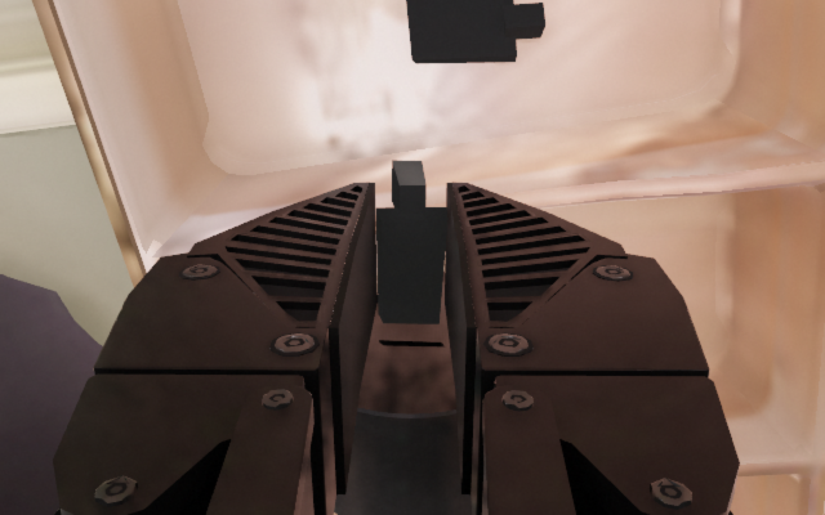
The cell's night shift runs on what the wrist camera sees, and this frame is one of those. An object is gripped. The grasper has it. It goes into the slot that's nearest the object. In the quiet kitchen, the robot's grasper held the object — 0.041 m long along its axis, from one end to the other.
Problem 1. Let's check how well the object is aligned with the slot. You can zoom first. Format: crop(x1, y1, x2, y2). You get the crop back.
crop(240, 90, 580, 430)
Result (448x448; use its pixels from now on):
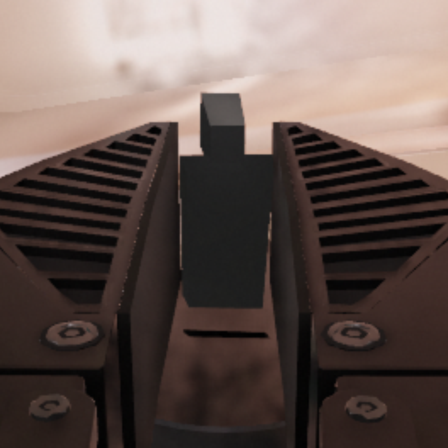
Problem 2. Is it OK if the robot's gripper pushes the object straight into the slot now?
Not yet. Tilt the object's back end 13° away from the camera, pivoting on its leading end. Move the object 2.0 mm toward the camera. Then push it straight in.
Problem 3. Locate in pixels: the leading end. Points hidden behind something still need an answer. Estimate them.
(223, 309)
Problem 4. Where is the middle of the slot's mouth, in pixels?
(226, 334)
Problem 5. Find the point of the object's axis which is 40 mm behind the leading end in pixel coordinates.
(225, 105)
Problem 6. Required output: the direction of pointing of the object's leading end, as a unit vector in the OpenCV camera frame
[-0.01, 0.80, 0.60]
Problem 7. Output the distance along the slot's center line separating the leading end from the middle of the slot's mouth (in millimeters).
3.8 mm
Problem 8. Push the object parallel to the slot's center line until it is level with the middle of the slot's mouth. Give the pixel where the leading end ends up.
(223, 328)
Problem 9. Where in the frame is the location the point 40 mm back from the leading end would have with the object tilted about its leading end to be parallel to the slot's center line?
(222, 81)
